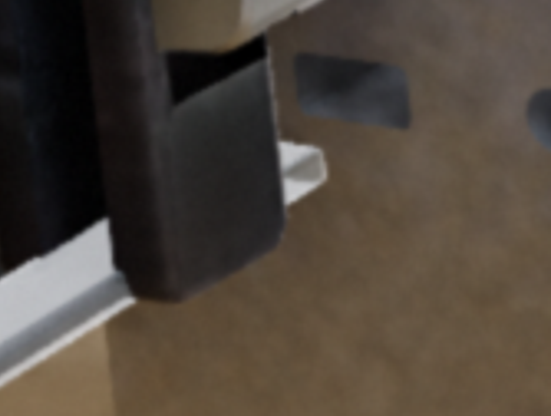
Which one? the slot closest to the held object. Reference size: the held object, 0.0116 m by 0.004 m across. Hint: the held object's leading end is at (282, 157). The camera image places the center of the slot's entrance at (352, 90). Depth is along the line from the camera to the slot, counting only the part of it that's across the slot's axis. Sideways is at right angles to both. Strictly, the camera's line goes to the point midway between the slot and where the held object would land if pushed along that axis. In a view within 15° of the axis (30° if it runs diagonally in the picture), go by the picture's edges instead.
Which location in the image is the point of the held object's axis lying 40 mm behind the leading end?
(56, 297)

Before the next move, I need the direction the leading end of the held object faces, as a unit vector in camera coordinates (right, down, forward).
[0.52, -0.35, 0.78]

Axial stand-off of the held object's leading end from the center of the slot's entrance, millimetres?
11.0 mm

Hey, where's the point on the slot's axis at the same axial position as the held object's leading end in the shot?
(293, 124)

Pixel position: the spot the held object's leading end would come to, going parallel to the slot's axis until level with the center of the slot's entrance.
(341, 122)

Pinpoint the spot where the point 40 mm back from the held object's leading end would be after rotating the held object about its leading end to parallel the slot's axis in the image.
(51, 291)

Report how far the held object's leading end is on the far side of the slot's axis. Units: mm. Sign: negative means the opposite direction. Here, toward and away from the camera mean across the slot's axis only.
+3.6

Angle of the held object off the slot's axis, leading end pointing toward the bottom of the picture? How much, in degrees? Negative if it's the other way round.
-1

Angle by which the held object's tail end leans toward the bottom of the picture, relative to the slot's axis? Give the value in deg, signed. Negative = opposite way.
+1

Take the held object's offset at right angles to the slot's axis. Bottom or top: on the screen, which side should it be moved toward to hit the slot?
top

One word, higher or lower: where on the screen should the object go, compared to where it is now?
higher
